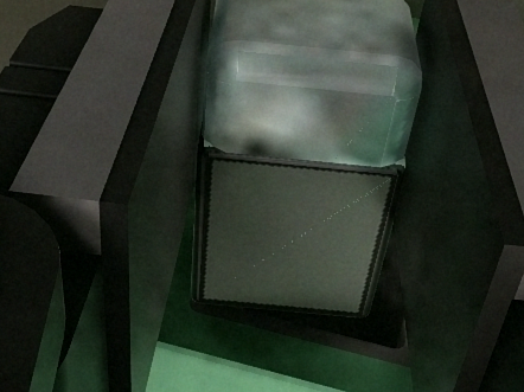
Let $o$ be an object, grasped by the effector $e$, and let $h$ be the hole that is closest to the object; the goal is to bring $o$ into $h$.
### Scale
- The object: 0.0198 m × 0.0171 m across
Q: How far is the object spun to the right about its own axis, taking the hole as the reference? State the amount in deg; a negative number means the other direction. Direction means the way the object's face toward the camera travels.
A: 13

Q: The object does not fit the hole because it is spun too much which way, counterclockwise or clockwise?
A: counterclockwise

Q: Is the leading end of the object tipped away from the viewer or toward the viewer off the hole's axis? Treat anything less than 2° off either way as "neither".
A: neither

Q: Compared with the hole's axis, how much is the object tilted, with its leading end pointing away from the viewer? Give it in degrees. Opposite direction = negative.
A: -1

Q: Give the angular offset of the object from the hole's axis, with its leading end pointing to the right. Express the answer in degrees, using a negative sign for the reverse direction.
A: -1

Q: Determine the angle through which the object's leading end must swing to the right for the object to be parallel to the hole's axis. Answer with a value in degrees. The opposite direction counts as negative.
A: 1

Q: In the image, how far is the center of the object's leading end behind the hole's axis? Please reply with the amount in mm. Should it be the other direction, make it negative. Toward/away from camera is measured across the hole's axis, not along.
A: -2

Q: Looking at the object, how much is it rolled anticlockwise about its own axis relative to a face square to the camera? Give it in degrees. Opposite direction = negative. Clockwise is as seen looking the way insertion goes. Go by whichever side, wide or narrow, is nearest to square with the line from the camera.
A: 5

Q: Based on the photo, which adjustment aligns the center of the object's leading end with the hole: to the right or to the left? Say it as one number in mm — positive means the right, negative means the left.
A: 5

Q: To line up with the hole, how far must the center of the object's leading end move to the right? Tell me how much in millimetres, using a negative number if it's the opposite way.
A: 5
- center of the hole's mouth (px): x=324, y=265
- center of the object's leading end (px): x=281, y=260
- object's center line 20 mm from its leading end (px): x=301, y=121
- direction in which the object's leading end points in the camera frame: [-0.09, 0.75, 0.66]
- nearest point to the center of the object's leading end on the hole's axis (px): x=326, y=254
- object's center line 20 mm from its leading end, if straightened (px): x=296, y=123
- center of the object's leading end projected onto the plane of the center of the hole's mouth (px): x=280, y=271
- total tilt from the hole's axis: 2°
